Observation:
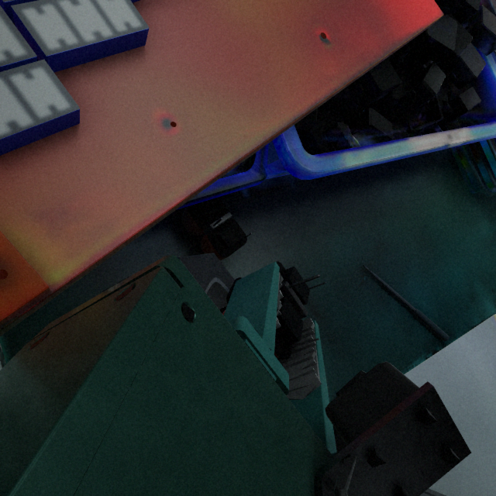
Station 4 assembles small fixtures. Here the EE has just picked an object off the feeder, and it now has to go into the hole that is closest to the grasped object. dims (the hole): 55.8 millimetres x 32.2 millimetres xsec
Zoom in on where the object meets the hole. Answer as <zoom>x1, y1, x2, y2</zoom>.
<zoom>160, 260, 360, 460</zoom>
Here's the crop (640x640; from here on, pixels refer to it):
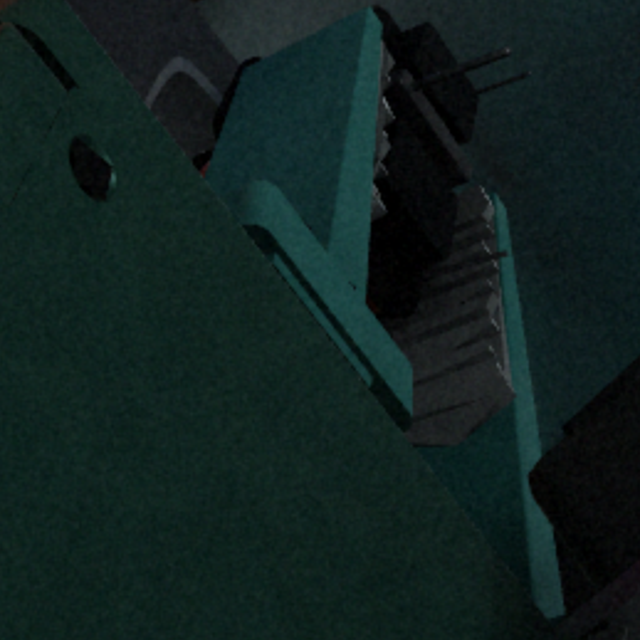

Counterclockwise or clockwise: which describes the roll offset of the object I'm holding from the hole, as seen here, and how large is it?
Clockwise, 2°.

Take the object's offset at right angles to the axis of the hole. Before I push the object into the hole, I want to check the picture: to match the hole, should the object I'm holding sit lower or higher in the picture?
higher

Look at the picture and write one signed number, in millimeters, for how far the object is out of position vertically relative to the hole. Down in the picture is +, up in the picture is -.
+1.8 mm

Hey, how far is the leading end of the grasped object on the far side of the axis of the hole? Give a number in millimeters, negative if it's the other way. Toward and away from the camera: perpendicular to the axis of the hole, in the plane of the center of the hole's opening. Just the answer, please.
3.0
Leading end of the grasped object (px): (251, 196)
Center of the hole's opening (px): (183, 211)
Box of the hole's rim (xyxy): [83, 73, 261, 376]
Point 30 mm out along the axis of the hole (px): (320, 160)
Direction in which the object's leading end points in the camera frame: [-0.79, 0.38, 0.48]

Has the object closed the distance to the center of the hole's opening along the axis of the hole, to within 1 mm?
No
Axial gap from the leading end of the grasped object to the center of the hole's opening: 12.7 mm
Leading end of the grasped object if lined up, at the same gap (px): (238, 190)
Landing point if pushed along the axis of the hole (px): (196, 217)
